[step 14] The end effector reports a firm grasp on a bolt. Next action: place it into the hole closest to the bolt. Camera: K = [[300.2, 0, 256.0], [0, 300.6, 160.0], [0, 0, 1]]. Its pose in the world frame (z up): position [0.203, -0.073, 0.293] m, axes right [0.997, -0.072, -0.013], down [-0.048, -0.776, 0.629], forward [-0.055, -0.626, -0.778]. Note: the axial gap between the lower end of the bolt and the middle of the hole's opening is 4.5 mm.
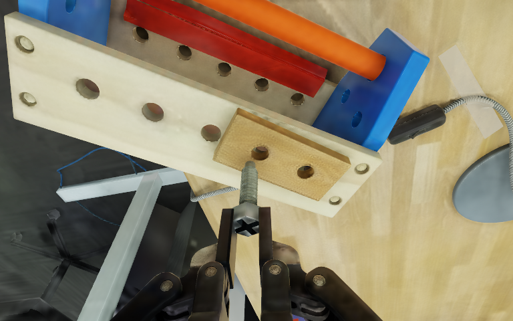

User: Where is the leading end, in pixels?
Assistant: (250, 164)

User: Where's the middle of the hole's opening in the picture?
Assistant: (260, 153)

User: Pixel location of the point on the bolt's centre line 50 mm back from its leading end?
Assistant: (247, 225)

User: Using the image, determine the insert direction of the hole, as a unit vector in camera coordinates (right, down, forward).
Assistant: [0.01, -0.63, 0.78]

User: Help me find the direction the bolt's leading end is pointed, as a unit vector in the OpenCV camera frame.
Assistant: [0.02, -0.67, 0.74]

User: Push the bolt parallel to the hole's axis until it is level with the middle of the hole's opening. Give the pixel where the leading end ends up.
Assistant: (250, 160)

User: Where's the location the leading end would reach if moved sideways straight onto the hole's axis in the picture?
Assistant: (260, 158)

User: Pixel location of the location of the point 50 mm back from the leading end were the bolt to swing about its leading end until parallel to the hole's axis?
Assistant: (247, 222)

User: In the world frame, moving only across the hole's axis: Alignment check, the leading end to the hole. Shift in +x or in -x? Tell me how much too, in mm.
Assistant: +x, 7.1 mm

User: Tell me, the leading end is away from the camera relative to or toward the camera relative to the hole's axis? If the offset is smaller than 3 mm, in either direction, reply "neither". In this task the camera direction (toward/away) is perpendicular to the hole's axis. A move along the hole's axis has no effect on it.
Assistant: Away

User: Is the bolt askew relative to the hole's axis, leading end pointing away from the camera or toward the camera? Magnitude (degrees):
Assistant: Toward, 3°

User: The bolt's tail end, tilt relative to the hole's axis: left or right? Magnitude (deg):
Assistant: 0°

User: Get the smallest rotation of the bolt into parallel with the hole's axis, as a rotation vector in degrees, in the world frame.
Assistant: [-3, 1, 0]

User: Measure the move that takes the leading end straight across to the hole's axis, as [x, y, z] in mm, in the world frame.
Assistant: [7.1, 5.1, 0.0]

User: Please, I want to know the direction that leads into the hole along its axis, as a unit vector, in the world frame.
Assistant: [0.00, 0.00, -1.00]
